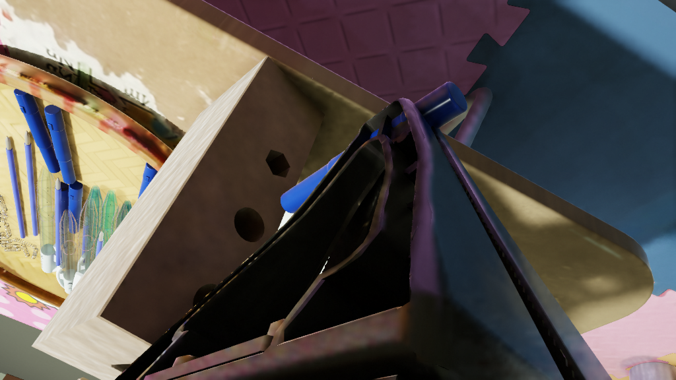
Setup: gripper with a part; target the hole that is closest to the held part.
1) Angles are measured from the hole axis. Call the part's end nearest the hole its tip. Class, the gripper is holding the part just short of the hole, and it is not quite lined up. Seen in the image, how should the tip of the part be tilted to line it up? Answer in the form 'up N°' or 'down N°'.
up 4°
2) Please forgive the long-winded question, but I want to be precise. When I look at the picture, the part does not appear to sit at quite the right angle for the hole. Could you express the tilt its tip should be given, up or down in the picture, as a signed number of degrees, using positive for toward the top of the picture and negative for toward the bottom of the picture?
+4°
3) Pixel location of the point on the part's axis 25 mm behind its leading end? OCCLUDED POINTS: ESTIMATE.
x=349, y=164
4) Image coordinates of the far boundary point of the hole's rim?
x=262, y=218
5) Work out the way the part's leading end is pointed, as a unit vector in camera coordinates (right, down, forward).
[-0.68, 0.41, 0.61]
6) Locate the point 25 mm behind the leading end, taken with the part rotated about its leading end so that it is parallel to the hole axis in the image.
x=353, y=170
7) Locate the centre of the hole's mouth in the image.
x=249, y=224
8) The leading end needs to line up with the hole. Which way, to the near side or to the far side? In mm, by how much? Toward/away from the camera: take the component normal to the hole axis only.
1.6 mm to the far side
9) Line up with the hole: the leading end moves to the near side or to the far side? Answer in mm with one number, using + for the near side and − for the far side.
-1.6
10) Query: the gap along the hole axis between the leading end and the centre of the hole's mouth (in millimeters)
20.9
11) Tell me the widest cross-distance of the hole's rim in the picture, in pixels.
36
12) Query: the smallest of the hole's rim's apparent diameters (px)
28
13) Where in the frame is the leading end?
x=288, y=203
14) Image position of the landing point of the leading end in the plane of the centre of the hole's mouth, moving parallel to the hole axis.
x=245, y=225
